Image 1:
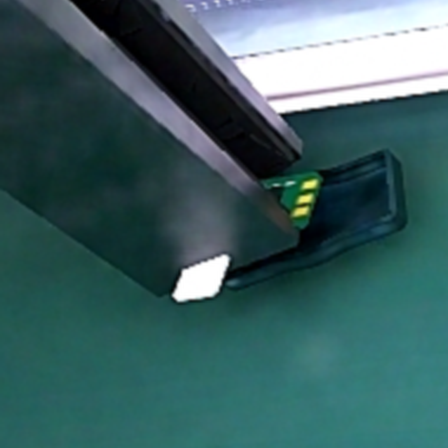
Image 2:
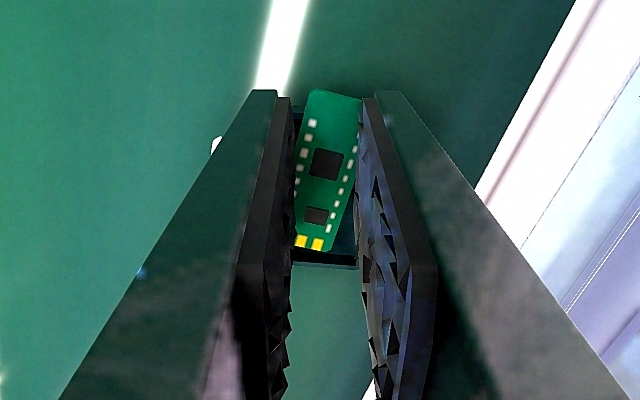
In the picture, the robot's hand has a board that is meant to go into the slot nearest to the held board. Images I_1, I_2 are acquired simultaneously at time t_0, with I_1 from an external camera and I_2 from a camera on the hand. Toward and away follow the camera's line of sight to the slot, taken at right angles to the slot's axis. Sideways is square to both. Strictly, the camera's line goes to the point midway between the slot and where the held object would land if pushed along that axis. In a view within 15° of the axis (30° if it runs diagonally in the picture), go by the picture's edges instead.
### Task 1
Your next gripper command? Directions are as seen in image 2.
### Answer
Tilt the board's rear end 7 degrees left, pivoting on its leading end. Shift the board 1.8 mm right and 7.8 mm away from the camera. Then push it straight in.
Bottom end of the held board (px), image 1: (239, 213)
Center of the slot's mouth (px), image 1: (305, 214)
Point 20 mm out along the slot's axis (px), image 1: (235, 155)
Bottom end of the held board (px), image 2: (321, 175)
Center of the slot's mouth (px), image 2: (325, 198)
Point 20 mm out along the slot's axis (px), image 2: (311, 262)
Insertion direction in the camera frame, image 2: [0.12, -0.49, 0.86]
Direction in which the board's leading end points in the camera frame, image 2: [-0.01, -0.50, 0.86]
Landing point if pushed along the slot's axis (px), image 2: (325, 159)
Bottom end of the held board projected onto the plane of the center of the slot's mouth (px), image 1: (262, 231)
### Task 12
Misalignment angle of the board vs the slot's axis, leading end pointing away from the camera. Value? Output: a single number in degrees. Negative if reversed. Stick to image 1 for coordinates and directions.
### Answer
-6
